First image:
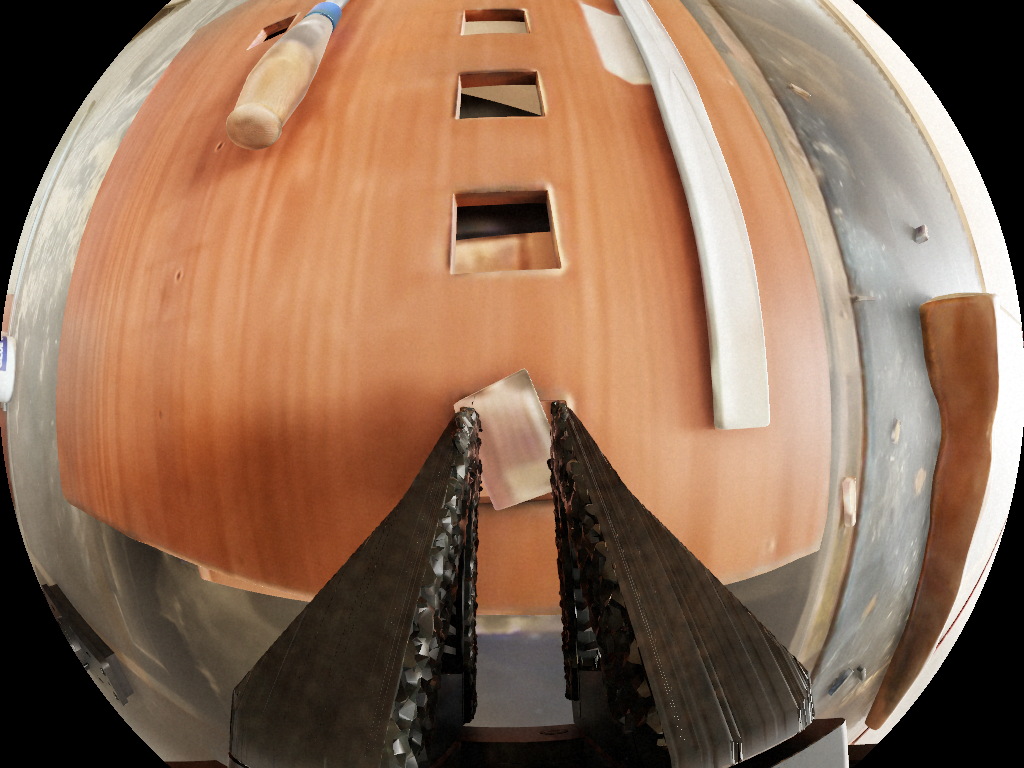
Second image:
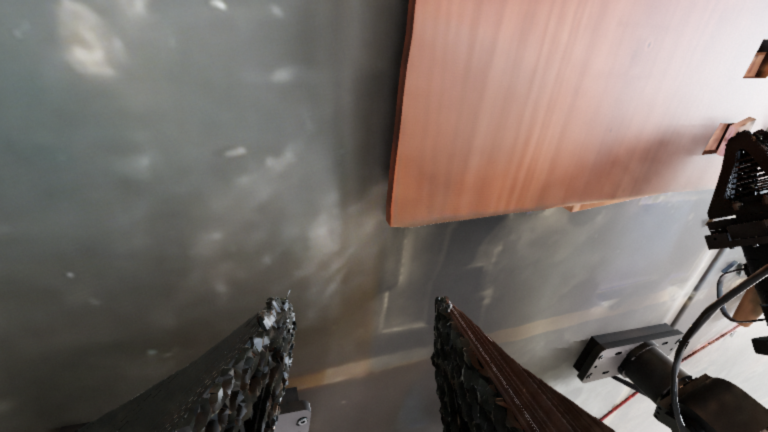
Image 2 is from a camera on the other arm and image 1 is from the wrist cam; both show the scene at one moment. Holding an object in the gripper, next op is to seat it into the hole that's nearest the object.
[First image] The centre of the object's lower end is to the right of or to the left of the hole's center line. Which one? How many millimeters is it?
left, 0.3 mm

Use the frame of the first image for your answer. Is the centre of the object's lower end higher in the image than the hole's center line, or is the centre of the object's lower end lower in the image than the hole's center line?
higher

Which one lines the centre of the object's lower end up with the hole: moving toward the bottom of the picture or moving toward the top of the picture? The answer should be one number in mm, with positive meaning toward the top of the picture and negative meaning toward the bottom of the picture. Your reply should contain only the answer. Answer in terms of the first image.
-4.5

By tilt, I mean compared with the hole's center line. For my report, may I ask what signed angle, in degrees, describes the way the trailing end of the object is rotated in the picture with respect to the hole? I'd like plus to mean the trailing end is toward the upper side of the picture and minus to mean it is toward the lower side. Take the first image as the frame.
-7°

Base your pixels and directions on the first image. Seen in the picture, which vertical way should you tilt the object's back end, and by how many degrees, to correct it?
Up, 7°
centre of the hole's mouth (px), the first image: (511, 452)
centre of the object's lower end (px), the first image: (511, 439)
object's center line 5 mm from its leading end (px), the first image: (510, 443)
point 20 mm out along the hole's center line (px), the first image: (512, 462)
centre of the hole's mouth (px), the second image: (721, 138)
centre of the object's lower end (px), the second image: (731, 136)
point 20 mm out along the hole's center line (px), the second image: (745, 144)
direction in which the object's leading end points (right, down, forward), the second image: [-0.31, -0.58, 0.75]
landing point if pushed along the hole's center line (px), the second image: (724, 133)
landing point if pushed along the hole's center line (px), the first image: (510, 437)

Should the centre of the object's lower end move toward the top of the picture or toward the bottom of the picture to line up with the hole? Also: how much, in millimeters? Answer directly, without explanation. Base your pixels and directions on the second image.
down, 4.4 mm

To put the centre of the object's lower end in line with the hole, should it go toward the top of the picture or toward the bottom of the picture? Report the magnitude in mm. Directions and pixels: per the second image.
down, 4.4 mm
